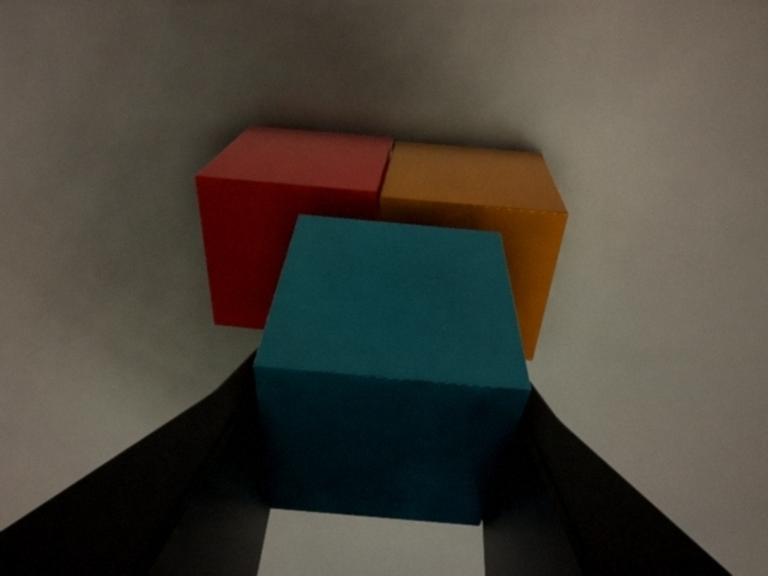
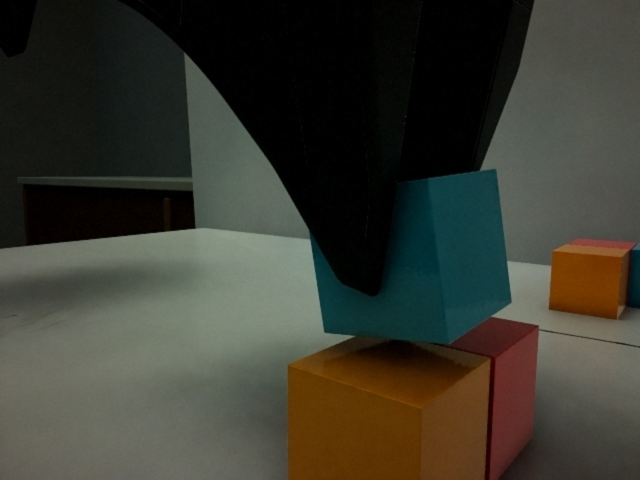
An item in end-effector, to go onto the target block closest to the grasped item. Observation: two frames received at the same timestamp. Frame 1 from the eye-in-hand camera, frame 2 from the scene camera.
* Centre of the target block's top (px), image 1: (461, 285)
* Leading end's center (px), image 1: (391, 298)
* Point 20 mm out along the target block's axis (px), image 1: (463, 336)
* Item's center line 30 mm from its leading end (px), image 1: (385, 409)
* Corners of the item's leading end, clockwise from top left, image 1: (298, 213), (500, 231), (466, 367), (302, 353)
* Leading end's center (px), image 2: (418, 318)
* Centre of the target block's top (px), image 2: (391, 360)
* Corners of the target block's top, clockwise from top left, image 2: (285, 364), (370, 328), (492, 357), (421, 408)
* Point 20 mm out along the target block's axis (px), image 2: (392, 288)
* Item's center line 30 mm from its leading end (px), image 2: (405, 216)
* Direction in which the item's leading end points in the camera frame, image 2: [0.15, 0.99, 0.08]
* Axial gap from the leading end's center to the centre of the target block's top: 8.4 mm
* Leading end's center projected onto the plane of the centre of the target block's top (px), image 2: (418, 345)
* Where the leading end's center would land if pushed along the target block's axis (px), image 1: (394, 279)
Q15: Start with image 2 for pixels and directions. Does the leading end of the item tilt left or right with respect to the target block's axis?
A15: Right
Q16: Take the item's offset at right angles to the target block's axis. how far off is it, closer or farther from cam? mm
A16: farther, 13.6 mm
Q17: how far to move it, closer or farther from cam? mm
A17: closer, 13.6 mm
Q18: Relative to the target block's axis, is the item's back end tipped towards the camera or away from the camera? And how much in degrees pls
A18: Away, 1°
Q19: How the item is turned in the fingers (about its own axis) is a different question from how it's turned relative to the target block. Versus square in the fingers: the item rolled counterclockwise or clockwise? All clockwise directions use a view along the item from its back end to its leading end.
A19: Clockwise
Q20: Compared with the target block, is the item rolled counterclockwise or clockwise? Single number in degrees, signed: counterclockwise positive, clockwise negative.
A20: -2
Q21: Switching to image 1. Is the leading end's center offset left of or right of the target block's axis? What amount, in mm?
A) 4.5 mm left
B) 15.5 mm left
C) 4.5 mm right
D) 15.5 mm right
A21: B
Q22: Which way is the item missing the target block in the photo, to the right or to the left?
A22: It's missing it to the left.
